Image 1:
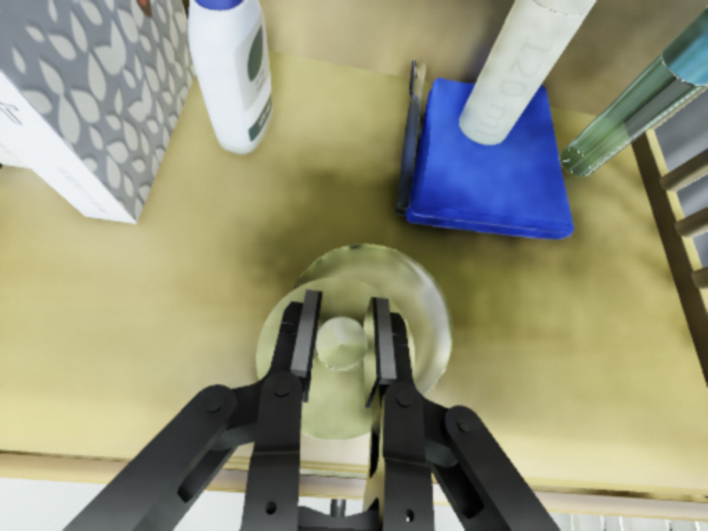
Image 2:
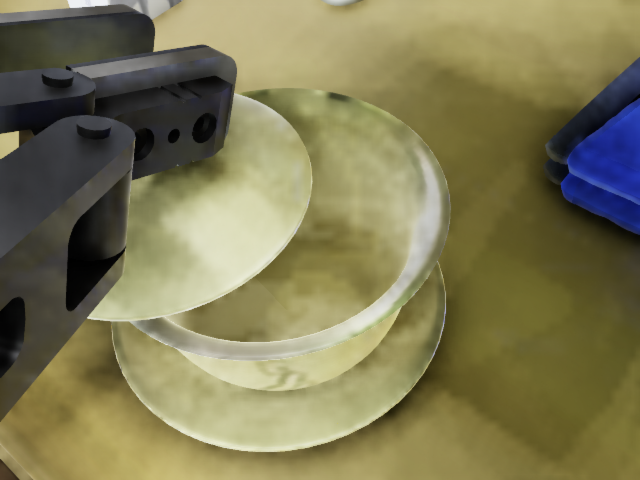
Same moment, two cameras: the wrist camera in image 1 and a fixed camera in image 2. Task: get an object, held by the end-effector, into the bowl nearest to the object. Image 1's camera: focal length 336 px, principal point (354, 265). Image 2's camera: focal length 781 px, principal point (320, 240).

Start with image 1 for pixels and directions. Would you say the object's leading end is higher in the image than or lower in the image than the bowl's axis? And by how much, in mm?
17.6 mm lower
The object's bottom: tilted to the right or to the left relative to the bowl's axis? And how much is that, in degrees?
2° right
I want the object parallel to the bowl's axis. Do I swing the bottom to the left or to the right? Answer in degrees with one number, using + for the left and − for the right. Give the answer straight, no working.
2
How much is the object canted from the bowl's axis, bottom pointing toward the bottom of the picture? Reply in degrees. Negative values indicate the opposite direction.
-1
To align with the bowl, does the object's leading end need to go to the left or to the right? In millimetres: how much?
17.8 mm right
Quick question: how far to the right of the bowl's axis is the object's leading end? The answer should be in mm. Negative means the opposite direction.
-17.8
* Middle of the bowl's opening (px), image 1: (370, 321)
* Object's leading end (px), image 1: (337, 352)
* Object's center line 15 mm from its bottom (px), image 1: (339, 347)
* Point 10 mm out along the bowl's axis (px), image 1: (373, 316)
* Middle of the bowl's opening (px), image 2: (265, 202)
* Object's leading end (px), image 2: (157, 192)
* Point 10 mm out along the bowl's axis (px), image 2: (260, 174)
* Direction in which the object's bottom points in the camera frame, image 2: [0.10, 0.65, 0.75]
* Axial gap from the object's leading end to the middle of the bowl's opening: 9.2 mm
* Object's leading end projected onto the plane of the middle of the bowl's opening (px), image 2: (165, 217)
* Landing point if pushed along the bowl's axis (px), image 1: (335, 354)
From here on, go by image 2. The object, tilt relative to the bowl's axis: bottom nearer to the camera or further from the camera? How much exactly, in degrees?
1° nearer
